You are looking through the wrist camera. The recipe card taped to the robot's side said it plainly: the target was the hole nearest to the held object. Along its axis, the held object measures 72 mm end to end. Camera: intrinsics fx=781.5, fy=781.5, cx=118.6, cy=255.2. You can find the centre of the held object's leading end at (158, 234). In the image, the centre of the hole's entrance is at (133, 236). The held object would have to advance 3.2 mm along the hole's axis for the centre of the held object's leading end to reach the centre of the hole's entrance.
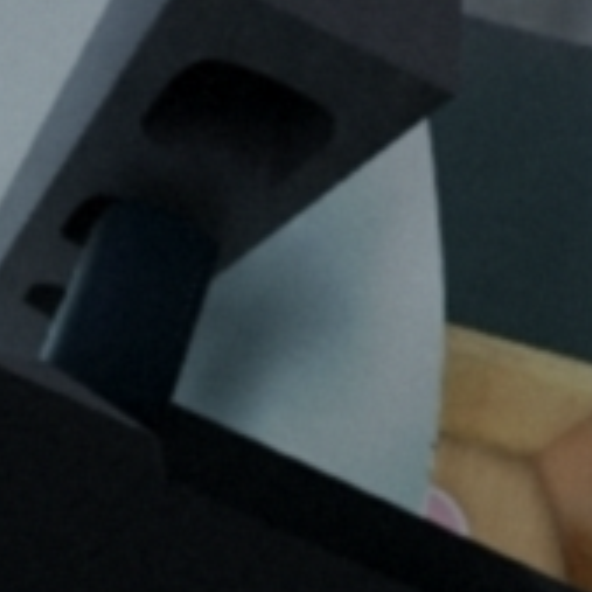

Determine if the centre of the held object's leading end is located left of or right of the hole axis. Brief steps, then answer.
Leading end at (158, 234), hole at (133, 236)
Gap along the axis ≈ 3.2 mm
Pushed straight in, it lands at (162, 220)
Its miss has a component of 24.6 px right
Scale that way ≈ 5.4 px/mm
Offset = 24.6 / 5.4 = 4.6 mm
=> right
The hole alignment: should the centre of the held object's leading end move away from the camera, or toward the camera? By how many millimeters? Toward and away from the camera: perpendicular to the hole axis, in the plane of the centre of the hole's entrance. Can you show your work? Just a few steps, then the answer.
Leading end at (158, 234), hole at (133, 236)
Gap along the axis ≈ 3.2 mm
Pushed straight in, it lands at (162, 220)
Its miss has a component of 22.5 px toward the camera
Scale that way ≈ 2.76 px/mm
Offset = 22.5 / 2.76 = 8.2 mm
=> away, 8.2 mm
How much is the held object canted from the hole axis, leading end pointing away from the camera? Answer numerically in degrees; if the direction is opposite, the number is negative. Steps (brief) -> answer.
Leading end at (158, 234)
30 mm back along its center line: (102, 388)
If it were straight, that would be at (124, 392)
The difference has a component of 3.0 px away from the camera
At about 2.0 px/mm, that's 3.0 / 2.0 = 1.5 mm
Its tail end leans asin(1.5 / 30) = 3° that way, so its leading end points toward the camera
=> -3
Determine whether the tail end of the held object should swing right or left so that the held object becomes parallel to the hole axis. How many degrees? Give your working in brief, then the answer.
Leading end at (158, 234)
30 mm back along its center line: (102, 388)
If it were straight, that would be at (124, 392)
The difference has a component of 22.2 px left
At about 6.2 px/mm, that's 22.2 / 6.2 = 3.6 mm
Its tail end leans asin(3.6 / 30) = 7° that way, so its leading end points right
=> right, 7°
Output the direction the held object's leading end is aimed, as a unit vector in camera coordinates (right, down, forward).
[0.33, -0.84, 0.42]
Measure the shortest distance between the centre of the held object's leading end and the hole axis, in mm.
9.3 mm
